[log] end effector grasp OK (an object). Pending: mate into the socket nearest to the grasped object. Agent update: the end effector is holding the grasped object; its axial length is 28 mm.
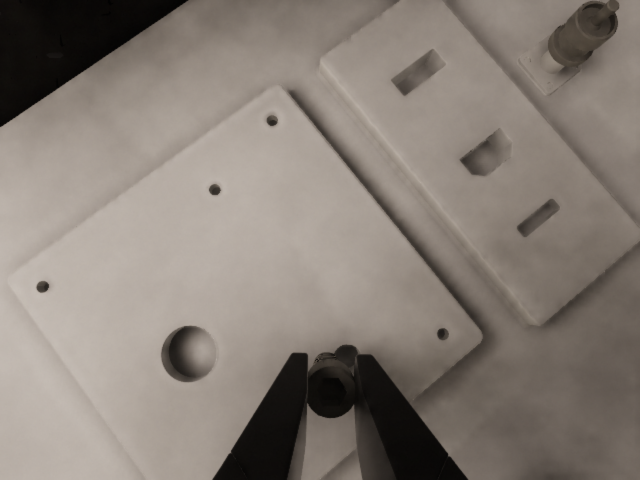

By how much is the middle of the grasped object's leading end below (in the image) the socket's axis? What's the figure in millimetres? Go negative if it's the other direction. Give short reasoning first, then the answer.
Leading end at (326, 364), socket at (347, 359)
Gap along the axis ≈ 2.9 mm
Pushed straight in, it lands at (325, 363)
Its miss has a component of 4.2 px down in the image
Scale that way ≈ 3.24 px/mm
Offset = 4.2 / 3.24 = 1.3 mm
So: +1.3
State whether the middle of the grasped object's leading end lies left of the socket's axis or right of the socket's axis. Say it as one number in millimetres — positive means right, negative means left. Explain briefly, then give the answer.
Leading end at (326, 364), socket at (347, 359)
Gap along the axis ≈ 2.9 mm
Pushed straight in, it lands at (325, 363)
Its miss has a component of 21.7 px left
Scale that way ≈ 3.15 px/mm
Offset = 21.7 / 3.15 = 6.9 mm
So: -6.9
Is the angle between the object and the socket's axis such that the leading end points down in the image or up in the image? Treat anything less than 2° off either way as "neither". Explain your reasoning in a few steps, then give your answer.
Leading end at (326, 364)
20 mm back along its center line: (329, 382)
If it were straight, that would be at (330, 377)
The difference has a component of 5.5 px down in the image
At about 3.92 px/mm, that's 5.5 / 3.92 = 1.4 mm
Its rear end leans asin(1.4 / 20) = 4° that way, so its leading end points up in the image
So: up
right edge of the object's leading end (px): (339, 364)
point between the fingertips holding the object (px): (325, 368)
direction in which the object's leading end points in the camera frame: [-0.03, 0.05, 1.00]
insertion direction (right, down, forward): [-0.03, 0.12, 0.99]
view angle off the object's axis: 13°
